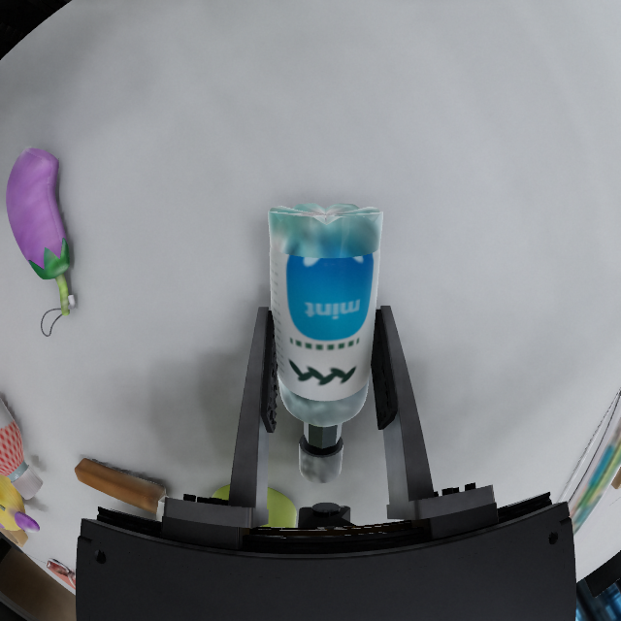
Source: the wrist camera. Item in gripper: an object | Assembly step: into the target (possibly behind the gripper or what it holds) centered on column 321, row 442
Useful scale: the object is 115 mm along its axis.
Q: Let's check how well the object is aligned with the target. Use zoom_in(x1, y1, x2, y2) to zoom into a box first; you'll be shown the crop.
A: zoom_in(210, 320, 410, 520)
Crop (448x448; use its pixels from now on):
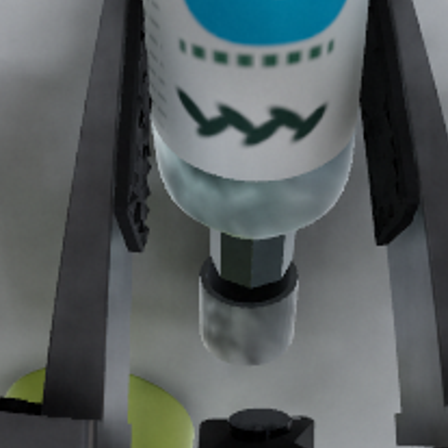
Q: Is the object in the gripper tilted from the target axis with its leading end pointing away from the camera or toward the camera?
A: away
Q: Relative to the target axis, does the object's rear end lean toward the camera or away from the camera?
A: toward
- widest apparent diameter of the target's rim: 84 px
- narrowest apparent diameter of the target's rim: 55 px
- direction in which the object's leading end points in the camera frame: [0.01, 0.90, 0.44]
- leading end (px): x=251, y=257
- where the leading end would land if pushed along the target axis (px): x=250, y=279
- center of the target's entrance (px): x=249, y=274
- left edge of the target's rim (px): x=206, y=272
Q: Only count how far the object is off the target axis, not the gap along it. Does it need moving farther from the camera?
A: Yes.
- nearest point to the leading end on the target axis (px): x=249, y=251
